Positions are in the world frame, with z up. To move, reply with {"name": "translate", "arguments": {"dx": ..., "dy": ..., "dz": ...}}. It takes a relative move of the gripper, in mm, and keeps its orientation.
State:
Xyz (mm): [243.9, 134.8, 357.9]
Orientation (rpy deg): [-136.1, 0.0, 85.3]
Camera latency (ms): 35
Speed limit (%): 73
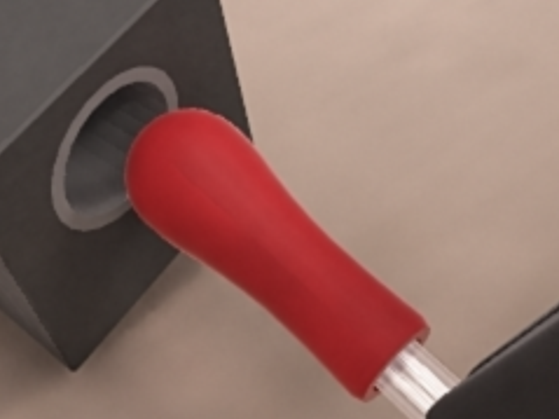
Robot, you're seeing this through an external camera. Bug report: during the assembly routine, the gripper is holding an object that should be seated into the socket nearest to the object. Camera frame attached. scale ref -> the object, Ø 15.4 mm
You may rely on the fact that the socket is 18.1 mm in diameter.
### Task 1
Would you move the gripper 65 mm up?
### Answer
{"name": "translate", "arguments": {"dx": 0.0, "dy": 0.0, "dz": 65.0}}
